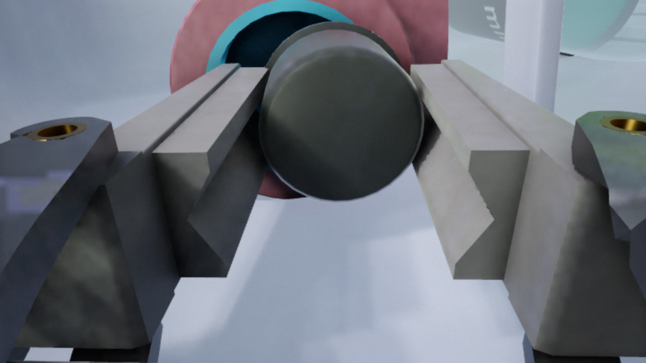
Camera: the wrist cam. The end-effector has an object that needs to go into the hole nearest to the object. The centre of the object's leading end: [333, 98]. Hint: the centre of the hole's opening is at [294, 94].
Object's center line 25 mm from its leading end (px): [342, 132]
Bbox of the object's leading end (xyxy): [260, 21, 405, 163]
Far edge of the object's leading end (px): [338, 163]
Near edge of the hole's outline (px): [284, 11]
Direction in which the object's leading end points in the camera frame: [-0.06, -0.46, 0.89]
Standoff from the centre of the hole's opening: 4.7 mm
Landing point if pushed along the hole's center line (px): [332, 93]
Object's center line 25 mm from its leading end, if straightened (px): [341, 132]
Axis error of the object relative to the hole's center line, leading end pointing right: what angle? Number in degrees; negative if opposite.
0
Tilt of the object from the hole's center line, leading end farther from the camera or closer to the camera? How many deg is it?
0 deg
